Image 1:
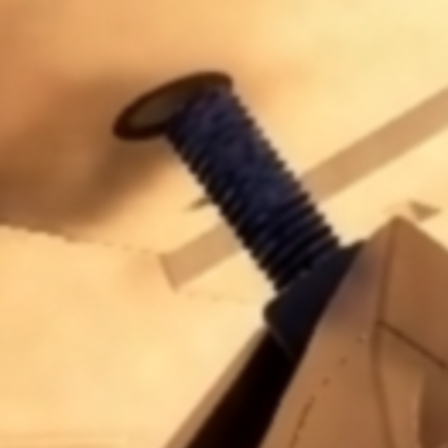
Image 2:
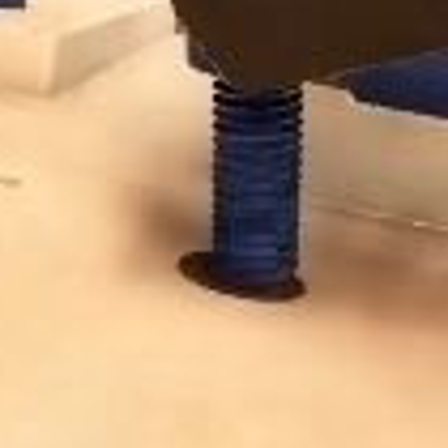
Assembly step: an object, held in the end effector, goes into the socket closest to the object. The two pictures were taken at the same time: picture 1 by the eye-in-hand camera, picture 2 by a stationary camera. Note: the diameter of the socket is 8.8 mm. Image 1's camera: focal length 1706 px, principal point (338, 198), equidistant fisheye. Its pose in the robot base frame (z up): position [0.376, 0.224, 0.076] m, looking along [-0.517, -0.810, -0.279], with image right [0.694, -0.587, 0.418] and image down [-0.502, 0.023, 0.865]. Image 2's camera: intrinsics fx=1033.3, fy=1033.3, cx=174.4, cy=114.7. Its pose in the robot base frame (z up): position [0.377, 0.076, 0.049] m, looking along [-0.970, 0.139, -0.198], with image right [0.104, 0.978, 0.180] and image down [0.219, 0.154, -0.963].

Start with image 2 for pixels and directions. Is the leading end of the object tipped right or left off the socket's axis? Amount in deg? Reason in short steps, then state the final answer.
Leading end at (254, 268)
10 mm back along its center line: (257, 168)
If it were straight, that would be at (275, 167)
The difference has a component of 17.7 px left
At about 10.9 px/mm, that's 17.7 / 10.9 = 1.6 mm
Its rear end leans asin(1.6 / 10) = 9° that way, so its leading end points right
Final answer: right, 9°
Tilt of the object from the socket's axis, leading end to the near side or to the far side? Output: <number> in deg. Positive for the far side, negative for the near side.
7
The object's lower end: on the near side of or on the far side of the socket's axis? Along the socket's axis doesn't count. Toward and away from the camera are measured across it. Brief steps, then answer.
Image 2: leading end at (254, 268), socket at (241, 274)
Image 1: leading end at (195, 108), socket at (173, 107)
Let g be the gap along the axis, d the offset away from image 2's camera, and s the offset to the right in image 2
s ≈ 1.1 mm
In image 2 it looks 0.9 mm out along the axis: 0.94 g + 0.33 d = 0.9
In image 1 it looks 1.9 mm across the axis (right is positive): -0.92 d - 0.38 s = 1.9
Solving: g = 1.8 mm, d = -2.5 mm
Final answer: near side
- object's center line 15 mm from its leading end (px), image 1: (284, 234)
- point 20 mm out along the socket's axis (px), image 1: (256, 288)
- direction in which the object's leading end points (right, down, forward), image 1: [-0.57, -0.80, 0.16]
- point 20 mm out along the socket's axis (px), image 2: (282, 75)
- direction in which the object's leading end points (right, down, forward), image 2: [0.00, 0.96, 0.29]
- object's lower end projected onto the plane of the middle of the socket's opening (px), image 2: (250, 286)
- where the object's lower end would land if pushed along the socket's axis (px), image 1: (188, 92)
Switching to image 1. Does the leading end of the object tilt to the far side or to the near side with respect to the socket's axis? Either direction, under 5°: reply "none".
near side
